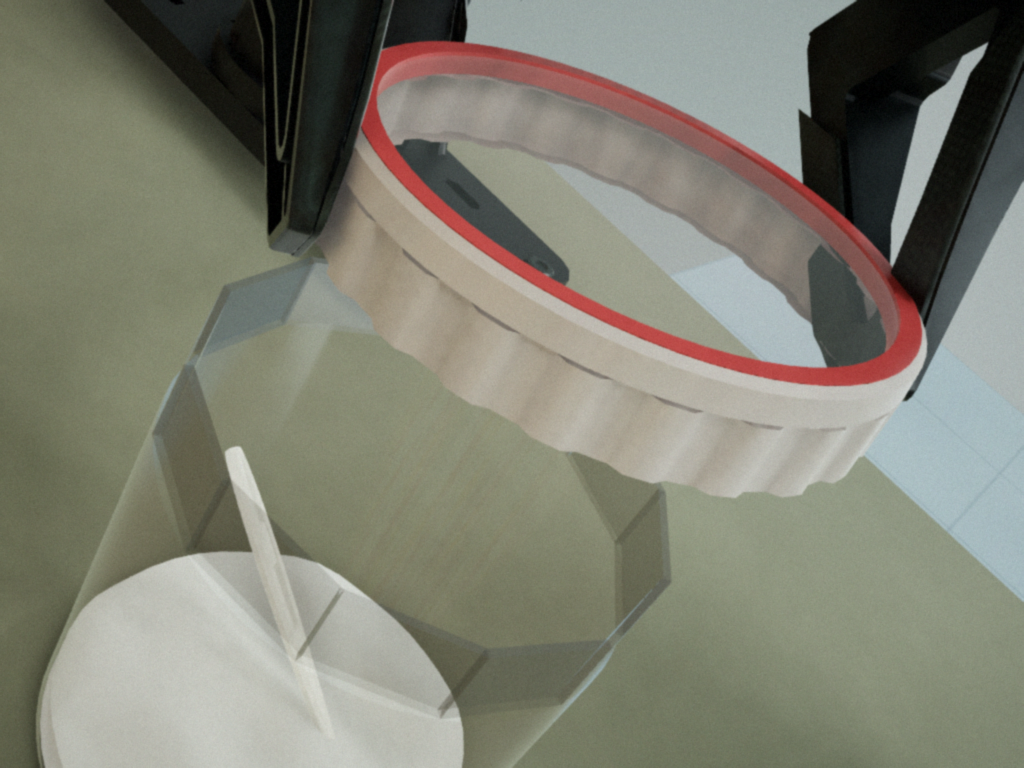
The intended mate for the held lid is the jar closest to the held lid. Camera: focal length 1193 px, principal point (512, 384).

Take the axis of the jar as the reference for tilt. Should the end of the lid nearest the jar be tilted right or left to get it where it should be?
left
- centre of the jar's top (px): (448, 434)
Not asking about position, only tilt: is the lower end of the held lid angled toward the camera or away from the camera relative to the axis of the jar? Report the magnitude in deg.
toward, 1.2 degrees
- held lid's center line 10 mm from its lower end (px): (627, 228)
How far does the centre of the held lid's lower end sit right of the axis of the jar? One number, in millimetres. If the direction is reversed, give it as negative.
6
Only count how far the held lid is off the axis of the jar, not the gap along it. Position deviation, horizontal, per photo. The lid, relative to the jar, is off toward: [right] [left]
Right
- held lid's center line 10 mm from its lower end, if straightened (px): (634, 232)
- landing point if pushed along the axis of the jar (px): (502, 424)
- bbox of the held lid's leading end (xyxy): [303, 129, 870, 497]
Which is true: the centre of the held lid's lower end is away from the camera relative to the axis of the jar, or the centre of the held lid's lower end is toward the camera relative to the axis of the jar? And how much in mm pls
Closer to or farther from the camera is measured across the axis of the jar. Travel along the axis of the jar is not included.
away, 10 mm
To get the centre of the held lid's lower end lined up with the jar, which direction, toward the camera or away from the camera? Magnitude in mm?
toward, 10 mm
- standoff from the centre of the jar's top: 29 mm
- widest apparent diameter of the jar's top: 535 px
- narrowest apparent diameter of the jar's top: 321 px
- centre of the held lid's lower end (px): (597, 286)
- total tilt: 7.0 degrees
